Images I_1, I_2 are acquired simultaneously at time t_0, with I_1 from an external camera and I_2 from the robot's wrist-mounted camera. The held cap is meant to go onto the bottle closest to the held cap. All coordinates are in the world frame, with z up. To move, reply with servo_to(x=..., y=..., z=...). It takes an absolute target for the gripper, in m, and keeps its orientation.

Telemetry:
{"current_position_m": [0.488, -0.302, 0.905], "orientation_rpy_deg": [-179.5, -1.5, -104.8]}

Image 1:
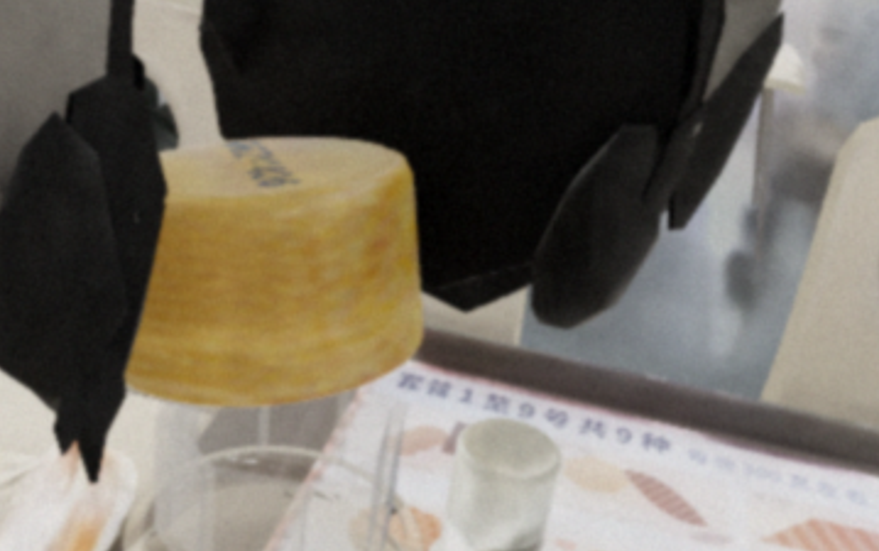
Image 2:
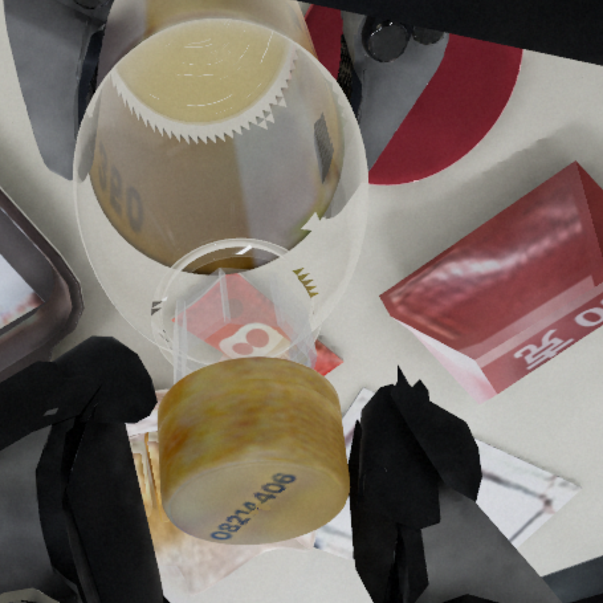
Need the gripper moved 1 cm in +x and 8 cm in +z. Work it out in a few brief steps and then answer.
Now at [0.488, -0.302, 0.905]
Move by [0.010, 0.000, 0.080]
x: 0.488 + 0.010 = 0.498
y: -0.302 + 0.000 = -0.302
z: 0.905 + 0.080 = 0.985
Answer: servo_to(x=0.498, y=-0.302, z=0.985)
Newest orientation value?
[-179.5, -1.5, -104.8]
